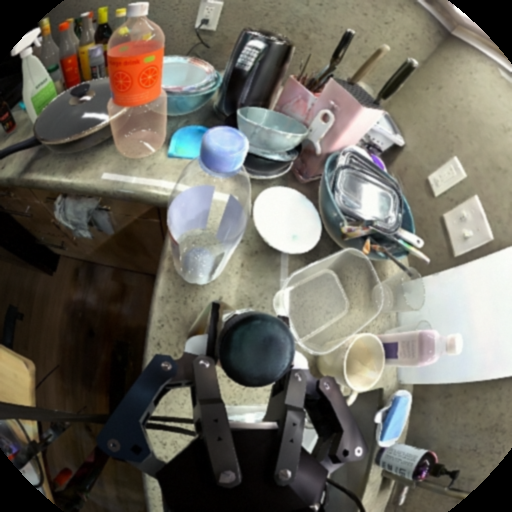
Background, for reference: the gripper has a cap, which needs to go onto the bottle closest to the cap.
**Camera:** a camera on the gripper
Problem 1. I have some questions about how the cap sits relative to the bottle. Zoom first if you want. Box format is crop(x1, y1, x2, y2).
crop(190, 260, 330, 400)
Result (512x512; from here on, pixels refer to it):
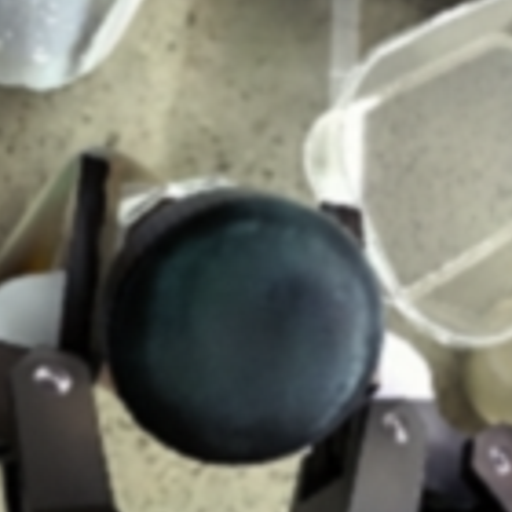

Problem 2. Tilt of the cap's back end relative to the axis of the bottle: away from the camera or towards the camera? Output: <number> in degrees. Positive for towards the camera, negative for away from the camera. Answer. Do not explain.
1

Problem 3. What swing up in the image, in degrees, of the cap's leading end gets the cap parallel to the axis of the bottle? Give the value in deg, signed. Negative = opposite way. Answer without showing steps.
-13

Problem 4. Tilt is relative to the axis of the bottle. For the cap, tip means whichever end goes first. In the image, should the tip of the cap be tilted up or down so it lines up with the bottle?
down
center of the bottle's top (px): x=209, y=279
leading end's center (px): x=230, y=313
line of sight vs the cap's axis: 21°

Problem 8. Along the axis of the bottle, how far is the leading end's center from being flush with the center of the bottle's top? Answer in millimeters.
Hard to tell from nearly end-on: about 5 to 20 mm. A side view would settle it.
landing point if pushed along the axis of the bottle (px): x=211, y=310
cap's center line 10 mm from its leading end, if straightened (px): x=250, y=317
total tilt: 13°
